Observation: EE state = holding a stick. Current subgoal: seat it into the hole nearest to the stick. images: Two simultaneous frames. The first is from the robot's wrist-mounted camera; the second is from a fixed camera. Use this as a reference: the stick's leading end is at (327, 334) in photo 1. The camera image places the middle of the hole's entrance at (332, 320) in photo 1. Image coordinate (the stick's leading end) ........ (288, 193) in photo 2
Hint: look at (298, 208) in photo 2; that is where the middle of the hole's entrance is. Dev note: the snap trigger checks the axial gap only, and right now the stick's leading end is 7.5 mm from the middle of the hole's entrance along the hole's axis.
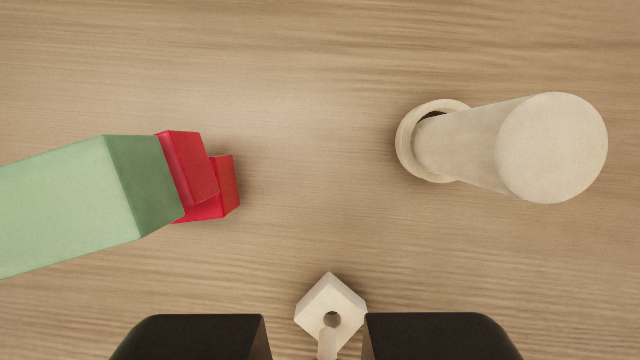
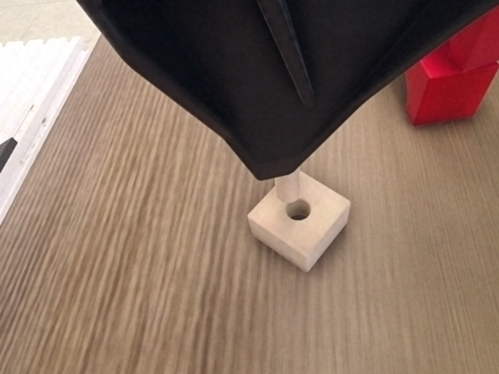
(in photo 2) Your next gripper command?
Move the stick 3.3 mm right and 2.6 mm towards the camera. Then push it straight in.
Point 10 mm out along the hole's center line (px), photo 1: (332, 331)
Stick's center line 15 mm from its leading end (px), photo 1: (327, 353)
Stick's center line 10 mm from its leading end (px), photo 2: (287, 177)
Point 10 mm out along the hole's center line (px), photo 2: (297, 194)
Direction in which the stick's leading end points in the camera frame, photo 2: [0.13, 0.56, 0.82]
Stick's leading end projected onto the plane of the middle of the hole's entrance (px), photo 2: (289, 203)
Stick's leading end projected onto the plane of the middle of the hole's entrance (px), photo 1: (327, 325)
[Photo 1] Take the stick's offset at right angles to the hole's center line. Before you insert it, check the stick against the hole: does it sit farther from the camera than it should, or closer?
Farther
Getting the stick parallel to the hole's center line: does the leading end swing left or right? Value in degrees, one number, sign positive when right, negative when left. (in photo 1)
-1
